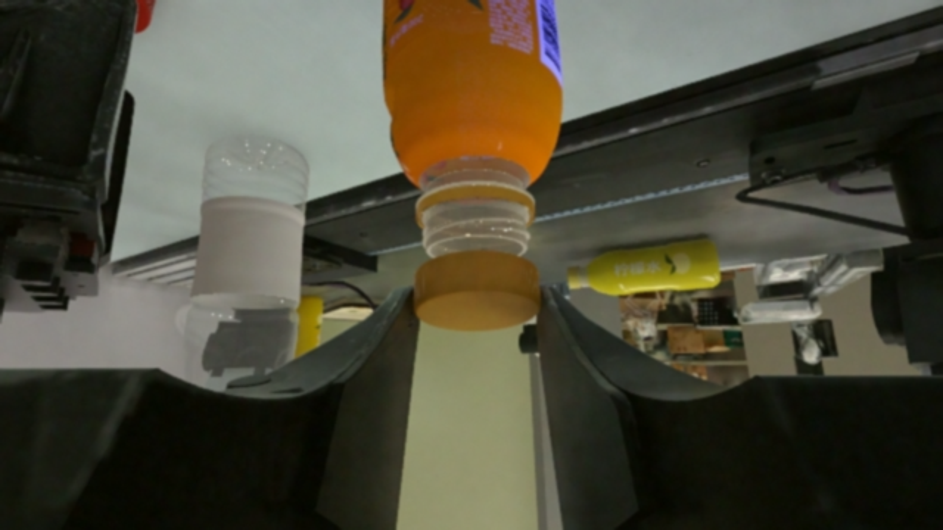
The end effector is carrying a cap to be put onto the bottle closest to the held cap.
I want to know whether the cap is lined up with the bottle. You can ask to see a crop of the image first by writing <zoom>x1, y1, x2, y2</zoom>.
<zoom>400, 170, 570, 340</zoom>
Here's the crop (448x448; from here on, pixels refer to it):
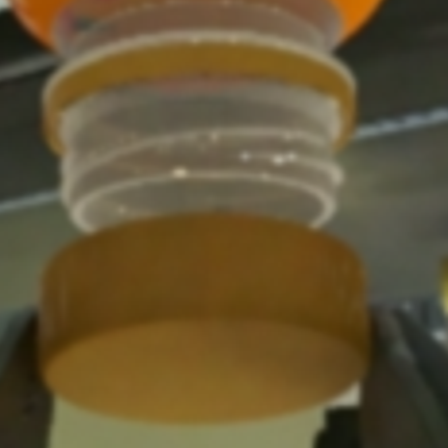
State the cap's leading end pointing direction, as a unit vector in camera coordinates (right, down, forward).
[-0.02, -0.90, 0.43]
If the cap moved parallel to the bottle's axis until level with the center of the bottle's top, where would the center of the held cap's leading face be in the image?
(200, 211)
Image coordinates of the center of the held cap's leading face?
(202, 286)
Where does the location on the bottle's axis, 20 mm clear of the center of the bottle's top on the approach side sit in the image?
(206, 374)
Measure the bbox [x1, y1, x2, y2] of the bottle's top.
[69, 175, 335, 248]
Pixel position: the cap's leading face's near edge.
(199, 211)
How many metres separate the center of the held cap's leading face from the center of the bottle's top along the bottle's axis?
0.010 m
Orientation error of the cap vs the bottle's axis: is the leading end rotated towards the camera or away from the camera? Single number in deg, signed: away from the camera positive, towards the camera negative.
11
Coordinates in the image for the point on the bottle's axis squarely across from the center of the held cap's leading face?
(204, 290)
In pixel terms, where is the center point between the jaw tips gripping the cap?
(203, 299)
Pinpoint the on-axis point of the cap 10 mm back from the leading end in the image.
(204, 364)
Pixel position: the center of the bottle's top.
(202, 216)
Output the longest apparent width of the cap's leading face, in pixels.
328
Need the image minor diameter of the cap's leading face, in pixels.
133
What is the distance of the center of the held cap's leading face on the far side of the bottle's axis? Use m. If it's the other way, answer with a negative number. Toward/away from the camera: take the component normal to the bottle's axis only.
-0.002
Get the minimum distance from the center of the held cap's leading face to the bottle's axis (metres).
0.002
